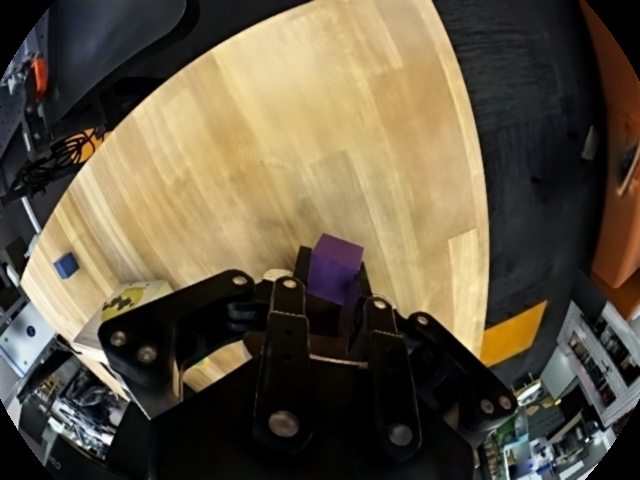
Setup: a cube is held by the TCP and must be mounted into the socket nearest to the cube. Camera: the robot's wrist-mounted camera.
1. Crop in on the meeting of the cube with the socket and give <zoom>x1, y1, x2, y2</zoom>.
<zoom>240, 230, 390, 380</zoom>
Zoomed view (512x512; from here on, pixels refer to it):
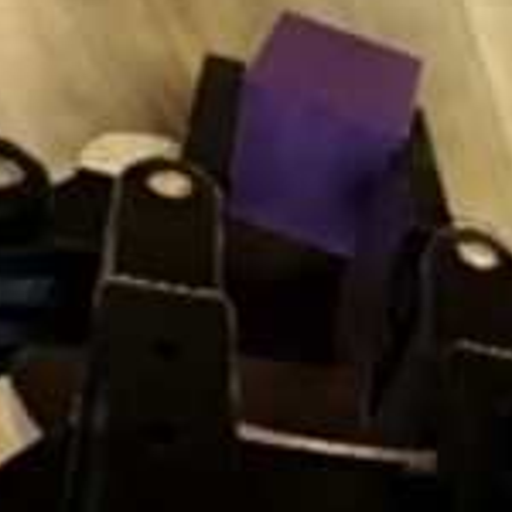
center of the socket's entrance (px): (271, 297)
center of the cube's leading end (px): (297, 189)
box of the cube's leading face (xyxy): [205, 125, 378, 262]
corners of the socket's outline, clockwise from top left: (199, 234), (348, 251), (353, 367), (181, 348)
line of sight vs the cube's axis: 51.6°
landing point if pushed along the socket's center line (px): (286, 247)
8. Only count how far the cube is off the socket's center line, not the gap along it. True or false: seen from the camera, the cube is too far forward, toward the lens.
False
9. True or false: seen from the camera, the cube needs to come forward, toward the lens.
True
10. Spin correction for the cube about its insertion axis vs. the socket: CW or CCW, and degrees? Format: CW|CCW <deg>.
CCW 13.0
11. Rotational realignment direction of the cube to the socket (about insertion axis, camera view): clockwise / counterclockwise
counterclockwise
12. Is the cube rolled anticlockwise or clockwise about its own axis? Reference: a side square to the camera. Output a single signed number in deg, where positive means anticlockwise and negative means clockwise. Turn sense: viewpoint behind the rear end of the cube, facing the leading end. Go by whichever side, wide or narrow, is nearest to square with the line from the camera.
-1.5
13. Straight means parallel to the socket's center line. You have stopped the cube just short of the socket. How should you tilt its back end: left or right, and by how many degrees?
Left, 7.1°
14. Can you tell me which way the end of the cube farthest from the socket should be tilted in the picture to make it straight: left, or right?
Left
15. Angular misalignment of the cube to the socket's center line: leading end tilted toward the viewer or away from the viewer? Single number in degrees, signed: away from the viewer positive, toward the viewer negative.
0.0
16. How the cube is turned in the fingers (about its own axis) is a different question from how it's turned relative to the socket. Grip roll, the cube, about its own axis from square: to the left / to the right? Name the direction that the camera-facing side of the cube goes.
left
